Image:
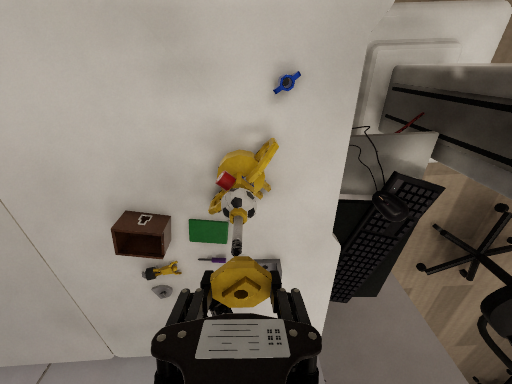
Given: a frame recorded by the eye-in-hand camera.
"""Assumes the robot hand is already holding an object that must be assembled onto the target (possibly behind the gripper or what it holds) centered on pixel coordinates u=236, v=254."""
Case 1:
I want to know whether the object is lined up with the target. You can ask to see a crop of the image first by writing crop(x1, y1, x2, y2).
crop(190, 210, 290, 310)
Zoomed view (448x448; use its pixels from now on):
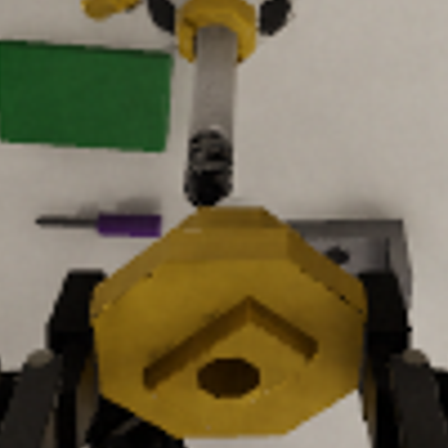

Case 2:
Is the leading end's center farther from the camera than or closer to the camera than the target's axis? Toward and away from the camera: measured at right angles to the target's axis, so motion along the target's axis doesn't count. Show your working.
Leading end at x=232, y=257, target at x=207, y=198
Gap along the axis ≈ 12.4 mm
Pushed straight on, it lands at x=233, y=209
Its miss has a component of 10.6 px farther from the camera
Scale that way ≈ 3.47 px/mm
Offset = 10.6 / 3.47 = 3.1 mm
Final answer: farther

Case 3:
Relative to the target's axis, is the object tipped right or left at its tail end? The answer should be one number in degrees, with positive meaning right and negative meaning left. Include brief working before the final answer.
Leading end at x=232, y=257
20 mm back along its center line: x=229, y=345
If it were straight, that would be at x=229, y=346
The difference has a component of 0.1 px left
At about 5.59 px/mm, that's 0.1 / 5.59 = 0.0 mm
Its tail end leans asin(0.0 / 20) = 0° that way
Final answer: 0

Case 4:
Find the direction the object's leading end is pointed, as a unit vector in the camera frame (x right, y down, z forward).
[-0.04, -0.49, 0.87]

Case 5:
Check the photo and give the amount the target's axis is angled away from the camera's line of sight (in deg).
46

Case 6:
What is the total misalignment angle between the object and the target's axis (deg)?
1
